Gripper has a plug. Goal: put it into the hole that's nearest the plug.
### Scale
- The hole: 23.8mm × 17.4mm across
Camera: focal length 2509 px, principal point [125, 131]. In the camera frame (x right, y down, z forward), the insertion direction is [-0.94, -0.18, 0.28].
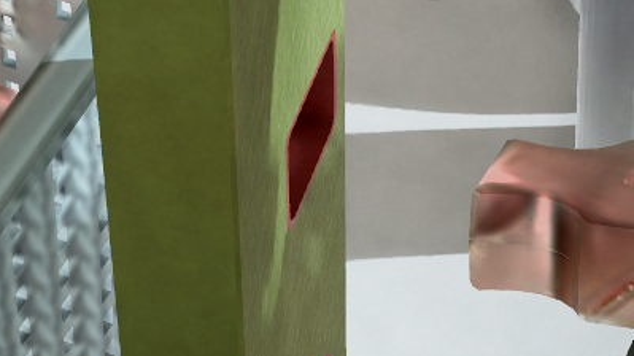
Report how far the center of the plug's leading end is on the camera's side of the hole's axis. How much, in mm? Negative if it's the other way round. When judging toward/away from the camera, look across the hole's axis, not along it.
4.8
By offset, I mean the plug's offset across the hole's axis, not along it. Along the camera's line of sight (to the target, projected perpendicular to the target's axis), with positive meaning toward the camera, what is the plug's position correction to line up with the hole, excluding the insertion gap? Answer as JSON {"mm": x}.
{"mm": -4.8}
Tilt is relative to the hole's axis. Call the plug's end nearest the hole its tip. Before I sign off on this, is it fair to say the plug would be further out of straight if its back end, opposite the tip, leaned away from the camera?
No
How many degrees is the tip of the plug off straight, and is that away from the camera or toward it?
5°, away from the camera
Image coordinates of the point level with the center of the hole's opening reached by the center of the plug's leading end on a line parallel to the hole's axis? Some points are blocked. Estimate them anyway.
[296, 176]
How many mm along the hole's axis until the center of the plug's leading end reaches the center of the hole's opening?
27.7 mm
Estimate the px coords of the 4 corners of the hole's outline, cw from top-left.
[333, 34], [334, 122], [289, 228], [287, 140]
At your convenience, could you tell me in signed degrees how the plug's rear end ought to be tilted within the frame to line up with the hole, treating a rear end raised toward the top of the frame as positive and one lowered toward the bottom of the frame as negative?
-5°
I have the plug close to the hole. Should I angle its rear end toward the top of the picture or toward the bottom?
Bottom
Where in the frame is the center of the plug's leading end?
[485, 212]
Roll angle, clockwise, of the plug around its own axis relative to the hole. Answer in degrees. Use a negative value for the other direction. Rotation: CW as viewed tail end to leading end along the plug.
20
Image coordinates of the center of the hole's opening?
[311, 130]
